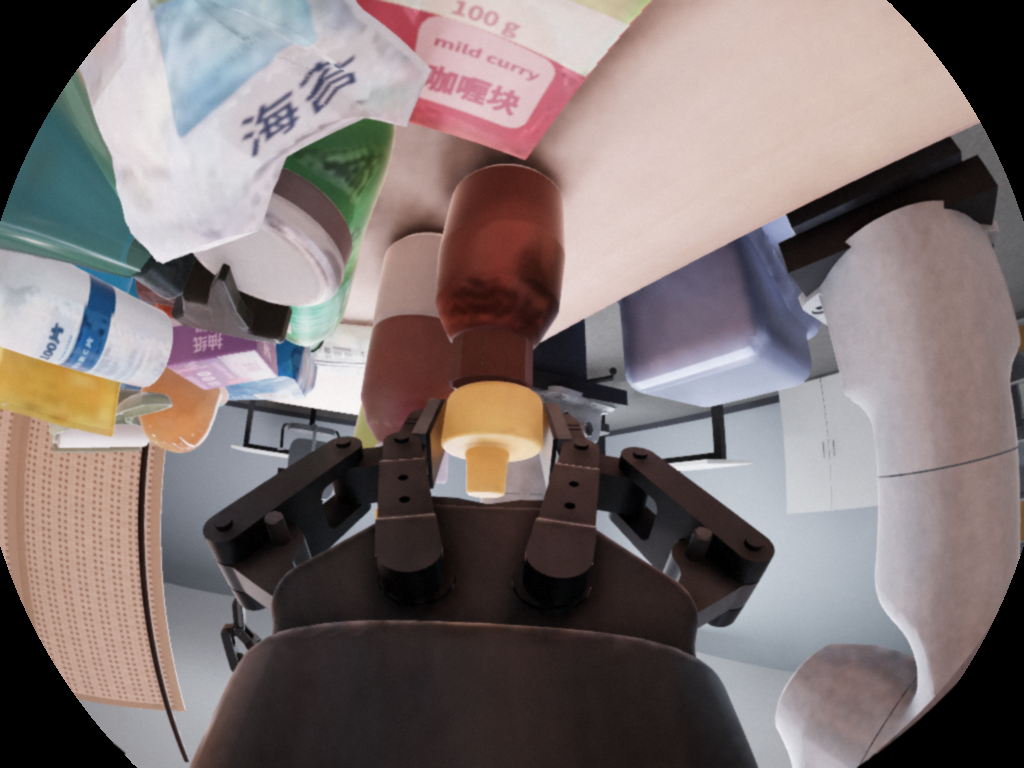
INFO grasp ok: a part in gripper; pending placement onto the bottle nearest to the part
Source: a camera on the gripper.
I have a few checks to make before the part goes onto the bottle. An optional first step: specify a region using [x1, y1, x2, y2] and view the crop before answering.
[400, 330, 580, 510]
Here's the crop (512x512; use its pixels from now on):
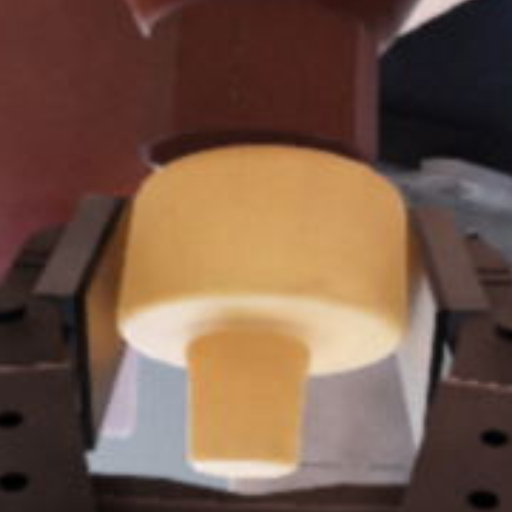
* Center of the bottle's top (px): (256, 161)
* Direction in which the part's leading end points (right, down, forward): [0.01, -0.89, 0.46]
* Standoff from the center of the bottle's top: 5.7 mm
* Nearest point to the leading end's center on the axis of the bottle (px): (255, 199)
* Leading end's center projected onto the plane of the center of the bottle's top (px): (271, 167)
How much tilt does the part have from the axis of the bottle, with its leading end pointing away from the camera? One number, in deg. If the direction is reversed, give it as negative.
12
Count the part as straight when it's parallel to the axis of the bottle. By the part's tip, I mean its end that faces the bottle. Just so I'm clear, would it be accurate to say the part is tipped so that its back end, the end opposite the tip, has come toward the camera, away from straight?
Yes
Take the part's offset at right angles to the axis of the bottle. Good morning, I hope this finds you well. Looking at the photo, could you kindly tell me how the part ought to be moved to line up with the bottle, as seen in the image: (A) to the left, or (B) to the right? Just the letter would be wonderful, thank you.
A
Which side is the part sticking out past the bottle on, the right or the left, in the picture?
right
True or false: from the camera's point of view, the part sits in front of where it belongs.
False
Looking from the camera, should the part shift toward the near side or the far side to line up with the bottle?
Near side
